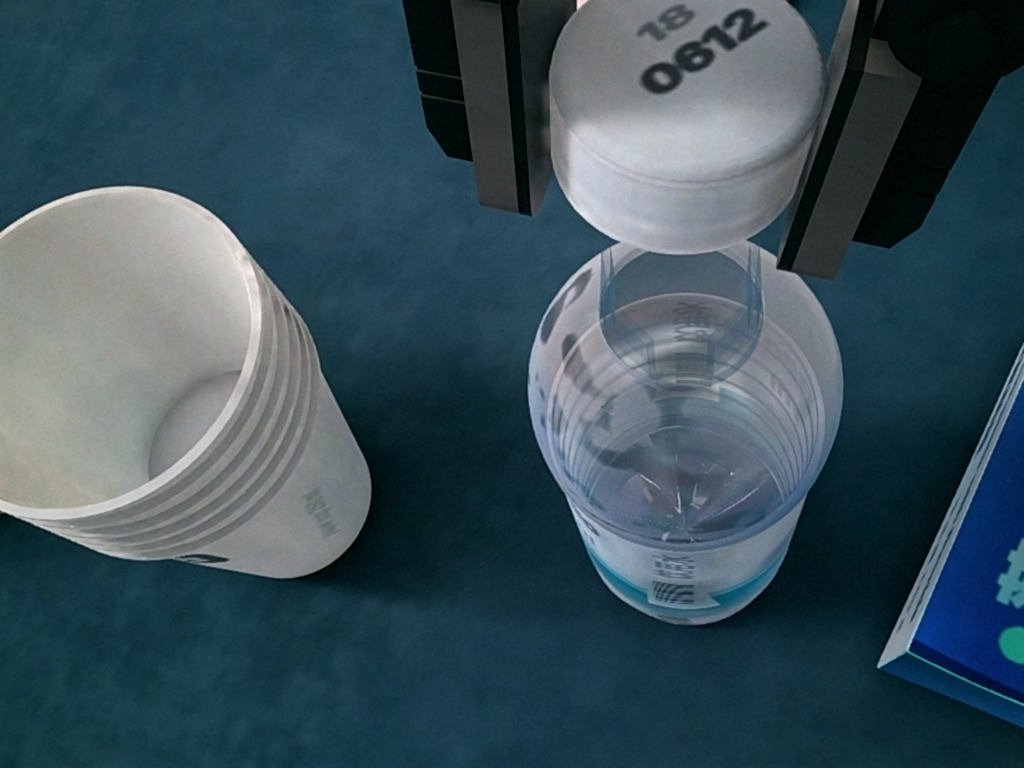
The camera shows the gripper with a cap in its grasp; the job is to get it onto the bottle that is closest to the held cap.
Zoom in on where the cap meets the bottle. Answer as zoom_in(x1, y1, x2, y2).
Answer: zoom_in(410, 20, 880, 490)
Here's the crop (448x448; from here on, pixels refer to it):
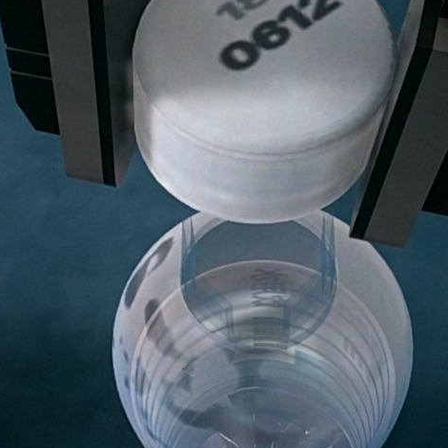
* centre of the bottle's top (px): [256, 239]
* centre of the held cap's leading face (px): [253, 127]
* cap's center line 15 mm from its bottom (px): [264, 47]
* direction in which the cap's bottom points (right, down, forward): [0.05, 0.43, 0.90]
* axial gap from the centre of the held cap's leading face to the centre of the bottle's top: 31 mm
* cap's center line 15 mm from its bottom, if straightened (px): [251, 55]
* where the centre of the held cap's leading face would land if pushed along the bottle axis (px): [256, 237]
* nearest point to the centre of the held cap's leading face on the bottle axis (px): [254, 129]

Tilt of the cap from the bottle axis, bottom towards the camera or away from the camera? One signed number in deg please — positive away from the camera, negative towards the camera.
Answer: -4

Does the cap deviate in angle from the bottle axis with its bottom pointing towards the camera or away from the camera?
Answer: towards

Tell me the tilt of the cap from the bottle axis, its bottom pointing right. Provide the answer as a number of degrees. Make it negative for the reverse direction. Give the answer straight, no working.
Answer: -6

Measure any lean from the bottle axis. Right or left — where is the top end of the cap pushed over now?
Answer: It is pushed over to the right.

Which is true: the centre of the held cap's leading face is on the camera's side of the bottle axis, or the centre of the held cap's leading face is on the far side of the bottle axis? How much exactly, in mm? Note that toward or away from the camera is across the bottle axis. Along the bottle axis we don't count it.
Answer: 0 mm
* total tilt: 7°
